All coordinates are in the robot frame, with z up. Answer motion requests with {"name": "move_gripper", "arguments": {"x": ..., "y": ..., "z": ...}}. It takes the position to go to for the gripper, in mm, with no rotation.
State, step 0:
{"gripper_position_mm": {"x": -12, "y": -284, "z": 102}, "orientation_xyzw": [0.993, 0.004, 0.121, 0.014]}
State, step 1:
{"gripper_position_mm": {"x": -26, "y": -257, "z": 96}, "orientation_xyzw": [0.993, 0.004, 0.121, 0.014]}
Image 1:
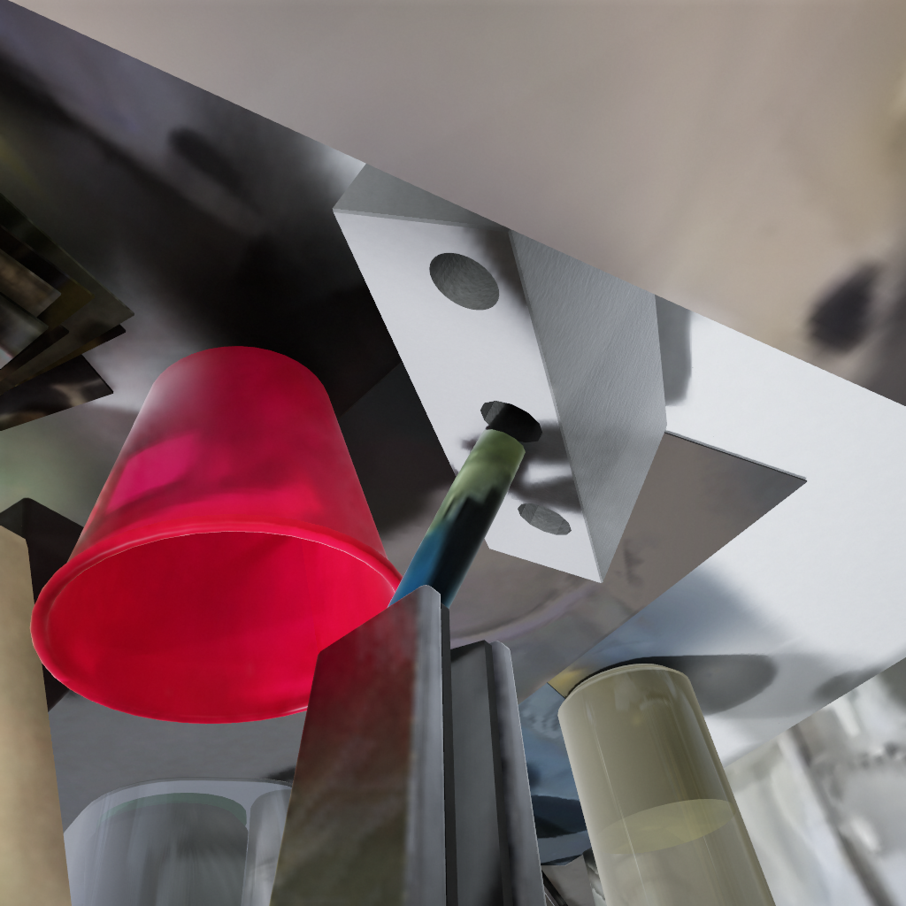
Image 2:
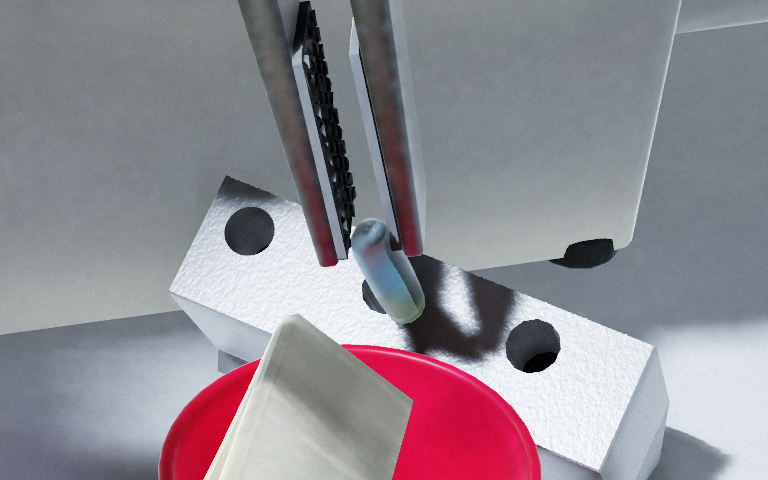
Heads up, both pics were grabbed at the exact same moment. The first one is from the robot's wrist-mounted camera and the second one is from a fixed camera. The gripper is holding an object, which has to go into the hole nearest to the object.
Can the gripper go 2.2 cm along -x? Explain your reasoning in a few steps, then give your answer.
Now at {"x": -26, "y": -257, "z": 96}
Move by {"x": -22, "y": 0, "z": 0}
x: -26 - 22 = -48
y: -257 + 0 = -257
z: 96 + 0 = 96
Final answer: {"name": "move_gripper", "arguments": {"x": -48, "y": -257, "z": 96}}
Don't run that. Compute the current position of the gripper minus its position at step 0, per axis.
{"x": -14, "y": 27, "z": -6}
